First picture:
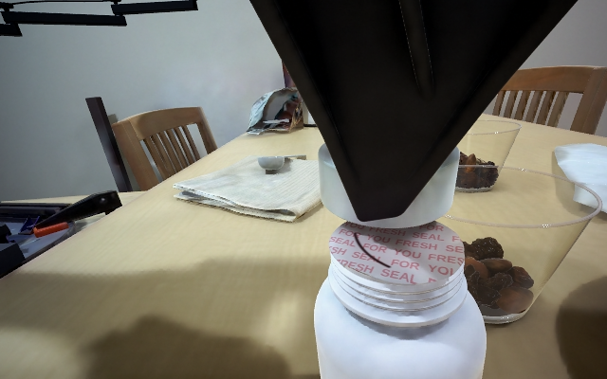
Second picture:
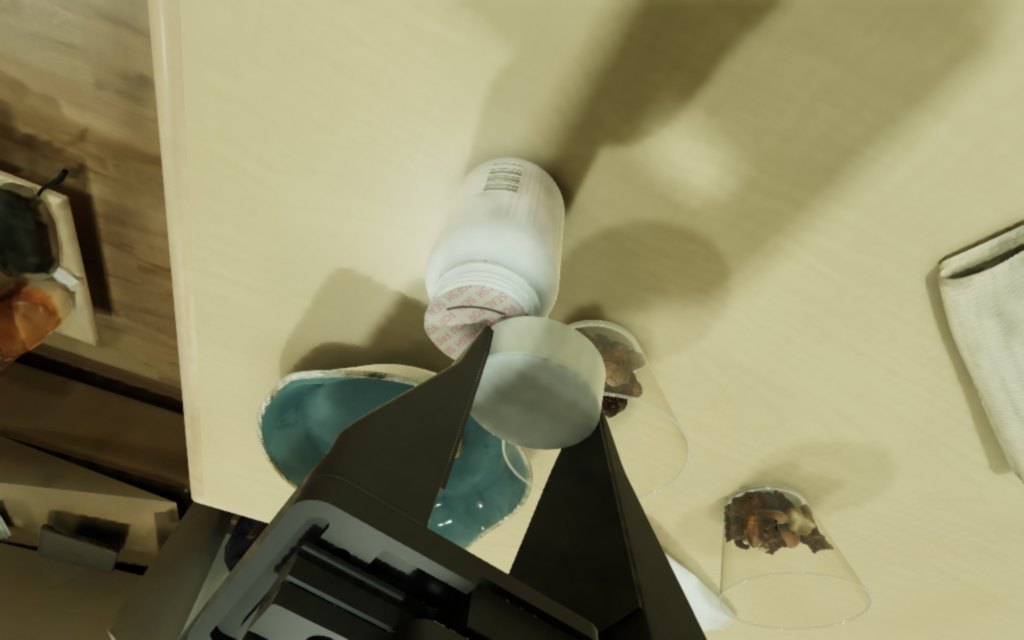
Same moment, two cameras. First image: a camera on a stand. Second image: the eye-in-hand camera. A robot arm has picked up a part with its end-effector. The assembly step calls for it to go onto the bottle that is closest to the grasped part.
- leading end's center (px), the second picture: [538, 367]
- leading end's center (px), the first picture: [382, 192]
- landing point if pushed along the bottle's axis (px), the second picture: [540, 356]
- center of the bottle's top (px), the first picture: [394, 238]
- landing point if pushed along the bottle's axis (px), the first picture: [382, 206]
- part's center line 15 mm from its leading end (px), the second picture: [529, 401]
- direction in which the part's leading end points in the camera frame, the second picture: [0.24, -0.62, 0.75]
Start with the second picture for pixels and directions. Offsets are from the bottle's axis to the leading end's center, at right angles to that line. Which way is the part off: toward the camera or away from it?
Away from the camera, 7 mm.
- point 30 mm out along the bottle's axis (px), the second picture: [461, 400]
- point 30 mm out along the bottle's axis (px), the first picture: [395, 134]
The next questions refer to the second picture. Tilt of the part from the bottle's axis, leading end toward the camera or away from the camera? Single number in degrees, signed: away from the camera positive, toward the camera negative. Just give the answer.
0
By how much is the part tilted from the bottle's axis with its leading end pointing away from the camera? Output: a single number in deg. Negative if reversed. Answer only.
0
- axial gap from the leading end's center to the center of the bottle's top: 5 mm
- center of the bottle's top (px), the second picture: [479, 331]
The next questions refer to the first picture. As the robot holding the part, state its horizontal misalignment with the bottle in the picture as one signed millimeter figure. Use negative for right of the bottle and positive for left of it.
+4 mm
